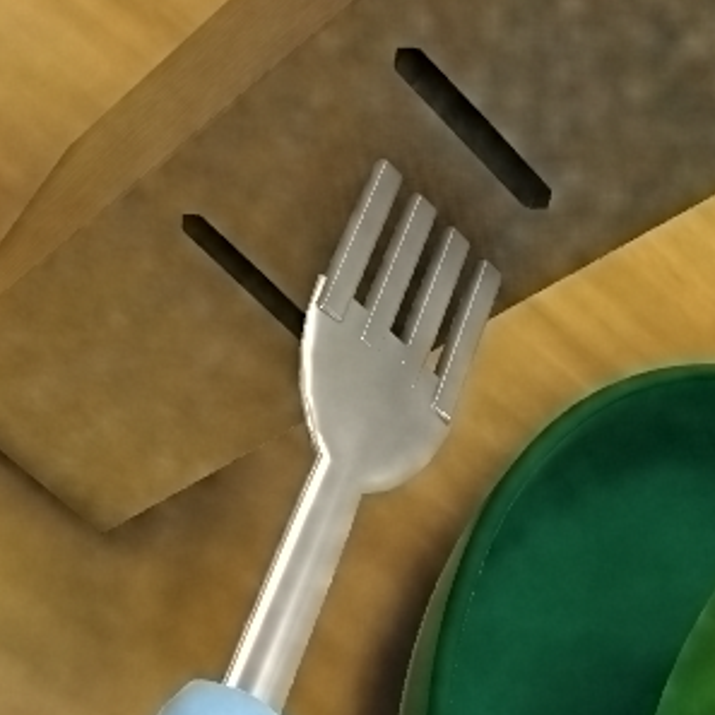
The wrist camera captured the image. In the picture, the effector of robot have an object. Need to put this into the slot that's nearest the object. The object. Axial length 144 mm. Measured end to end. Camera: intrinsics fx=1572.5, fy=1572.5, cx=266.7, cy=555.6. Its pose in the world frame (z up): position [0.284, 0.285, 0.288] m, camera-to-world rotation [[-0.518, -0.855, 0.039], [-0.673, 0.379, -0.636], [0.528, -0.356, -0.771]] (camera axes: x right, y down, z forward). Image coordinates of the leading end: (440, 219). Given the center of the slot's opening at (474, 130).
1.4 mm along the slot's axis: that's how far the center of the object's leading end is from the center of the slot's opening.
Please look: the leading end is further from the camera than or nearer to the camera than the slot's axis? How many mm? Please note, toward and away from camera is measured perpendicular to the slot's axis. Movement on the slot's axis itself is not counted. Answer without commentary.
Further, 9.9 mm
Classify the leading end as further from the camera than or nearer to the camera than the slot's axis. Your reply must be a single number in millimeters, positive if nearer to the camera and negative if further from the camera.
-9.9
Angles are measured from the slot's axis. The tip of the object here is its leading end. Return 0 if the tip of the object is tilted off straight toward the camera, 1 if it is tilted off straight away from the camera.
0
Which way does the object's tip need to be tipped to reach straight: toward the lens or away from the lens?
Away from the lens, by 4°.
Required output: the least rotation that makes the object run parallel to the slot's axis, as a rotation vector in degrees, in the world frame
[3, 1, -3]
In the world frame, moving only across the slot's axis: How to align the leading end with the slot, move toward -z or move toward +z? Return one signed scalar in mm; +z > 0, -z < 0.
9.1
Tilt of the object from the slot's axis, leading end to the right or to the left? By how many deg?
Left, 2°
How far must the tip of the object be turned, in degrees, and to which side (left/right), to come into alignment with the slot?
2 degrees, right
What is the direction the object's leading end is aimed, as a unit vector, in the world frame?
[0.53, -0.85, 0.05]
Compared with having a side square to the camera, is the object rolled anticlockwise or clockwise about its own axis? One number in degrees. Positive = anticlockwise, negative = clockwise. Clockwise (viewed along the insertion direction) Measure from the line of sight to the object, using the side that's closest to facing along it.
-31
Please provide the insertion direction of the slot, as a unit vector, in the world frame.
[0.47, -0.88, 0.00]
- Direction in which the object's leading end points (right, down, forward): [0.32, -0.79, 0.52]
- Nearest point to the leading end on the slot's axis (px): (469, 139)
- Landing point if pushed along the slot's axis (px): (444, 209)
